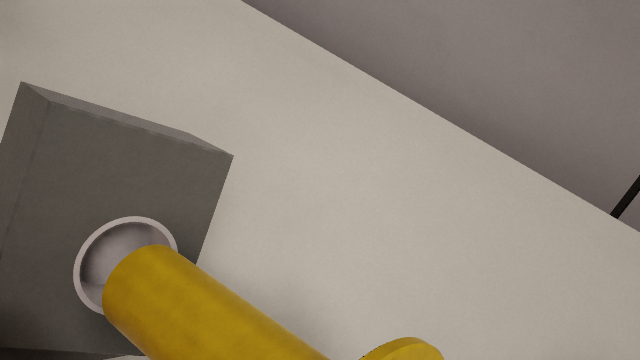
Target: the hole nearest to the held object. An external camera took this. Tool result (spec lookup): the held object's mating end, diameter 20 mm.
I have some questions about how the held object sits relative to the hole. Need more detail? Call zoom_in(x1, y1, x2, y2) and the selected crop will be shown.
zoom_in(60, 110, 310, 360)
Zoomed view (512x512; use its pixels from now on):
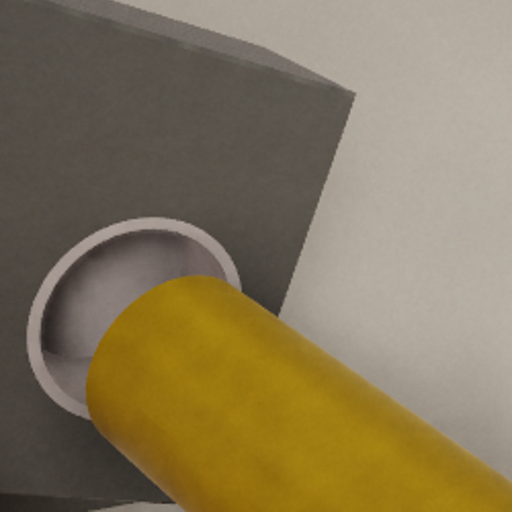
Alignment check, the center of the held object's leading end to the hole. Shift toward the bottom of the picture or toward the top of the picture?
up
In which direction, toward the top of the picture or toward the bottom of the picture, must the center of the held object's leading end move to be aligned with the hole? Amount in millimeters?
up, 1 mm
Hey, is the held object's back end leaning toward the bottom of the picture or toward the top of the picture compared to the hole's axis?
down
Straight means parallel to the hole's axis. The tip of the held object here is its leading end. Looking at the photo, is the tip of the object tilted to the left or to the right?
To the left.
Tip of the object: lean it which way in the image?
Right
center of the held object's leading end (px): [169, 359]
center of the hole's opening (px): [139, 321]
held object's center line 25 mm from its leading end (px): [313, 474]
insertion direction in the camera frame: [-0.57, -0.26, 0.78]
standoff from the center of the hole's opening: 9 mm
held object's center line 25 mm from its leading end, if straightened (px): [267, 466]
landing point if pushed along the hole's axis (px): [141, 329]
